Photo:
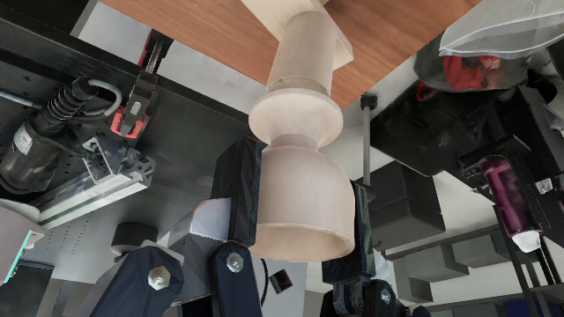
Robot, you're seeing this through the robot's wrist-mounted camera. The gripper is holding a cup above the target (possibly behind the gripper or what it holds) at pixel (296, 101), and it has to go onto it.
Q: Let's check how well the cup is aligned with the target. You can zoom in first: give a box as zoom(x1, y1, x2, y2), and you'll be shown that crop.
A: zoom(150, 0, 410, 260)
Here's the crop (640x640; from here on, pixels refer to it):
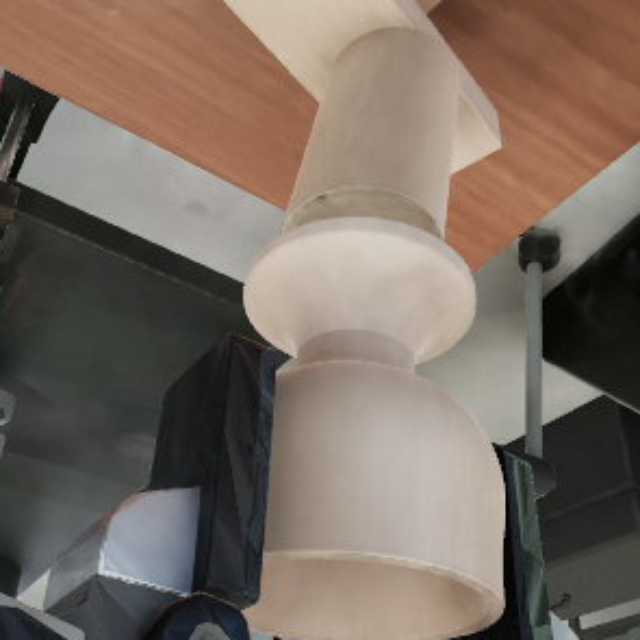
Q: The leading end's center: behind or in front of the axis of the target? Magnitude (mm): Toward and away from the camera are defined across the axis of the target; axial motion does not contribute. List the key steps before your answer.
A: Leading end at (359,291), target at (360,250)
Gap along the axis ≈ 12.1 mm
Pushed straight on, it lands at (360,241)
Its miss has a component of 8.2 px toward the viewer
Scale that way ≈ 3.68 px/mm
Offset = 8.2 / 3.68 = 2.2 mm
Final answer: 2.2 mm in front
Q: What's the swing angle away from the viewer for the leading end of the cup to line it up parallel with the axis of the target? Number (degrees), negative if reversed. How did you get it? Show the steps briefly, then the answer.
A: If it were straight, the cup would be seen about 50° from end-on
It's seen about 53° from end-on
Its tail end leans 53 - 50 = 3° away from the viewer, so its leading end points toward the viewer
Final answer: 3
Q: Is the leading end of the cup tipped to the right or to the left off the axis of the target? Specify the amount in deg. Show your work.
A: Leading end at (359,291)
50 mm back along its center line: (345,558)
If it were straight, that would be at (357,552)
The difference has a component of 12.4 px to the left
At about 6.73 px/mm, that's 12.4 / 6.73 = 1.8 mm
Its tail end leans asin(1.8 / 50) = 2° that way, so its leading end points to the right
Final answer: 2° right
